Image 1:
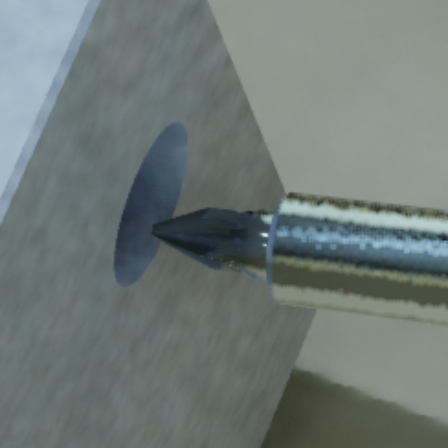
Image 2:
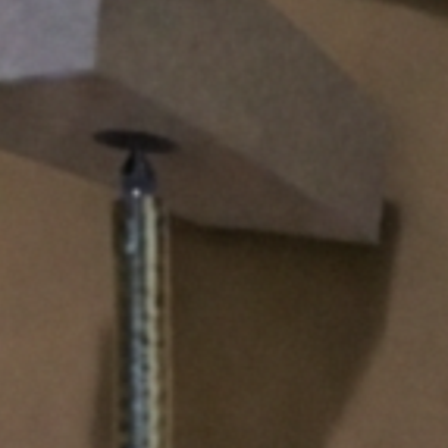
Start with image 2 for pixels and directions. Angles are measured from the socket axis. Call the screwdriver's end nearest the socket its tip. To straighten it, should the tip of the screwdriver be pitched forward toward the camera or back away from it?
The tip should be pitched forward toward the camera.
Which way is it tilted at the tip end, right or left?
left
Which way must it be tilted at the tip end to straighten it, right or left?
right
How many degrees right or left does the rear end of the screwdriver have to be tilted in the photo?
6.8° left.
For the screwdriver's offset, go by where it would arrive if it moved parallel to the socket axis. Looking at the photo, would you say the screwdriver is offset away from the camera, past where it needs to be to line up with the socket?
Yes
